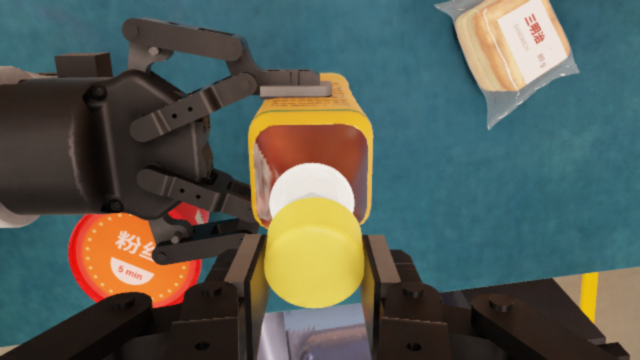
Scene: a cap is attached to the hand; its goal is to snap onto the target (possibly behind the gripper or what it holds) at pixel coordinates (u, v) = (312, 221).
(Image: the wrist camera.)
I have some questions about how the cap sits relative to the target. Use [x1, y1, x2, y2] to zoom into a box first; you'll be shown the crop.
[220, 150, 360, 290]
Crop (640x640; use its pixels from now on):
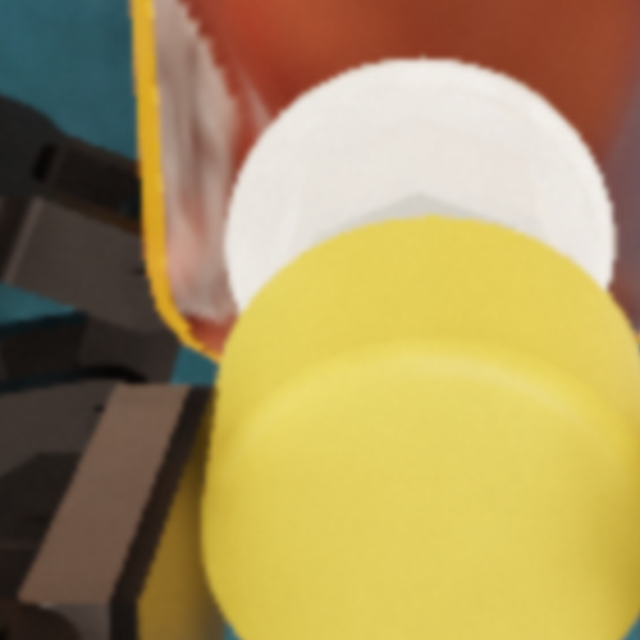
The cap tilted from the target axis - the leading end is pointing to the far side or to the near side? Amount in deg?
near side, 8°
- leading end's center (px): (431, 404)
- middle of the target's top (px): (421, 328)
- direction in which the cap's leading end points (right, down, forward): [-0.01, -0.44, 0.90]
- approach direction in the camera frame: [-0.02, -0.32, 0.95]
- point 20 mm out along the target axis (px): (422, 445)
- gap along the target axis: 13.4 mm
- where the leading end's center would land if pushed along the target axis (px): (430, 329)
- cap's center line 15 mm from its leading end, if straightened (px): (433, 503)
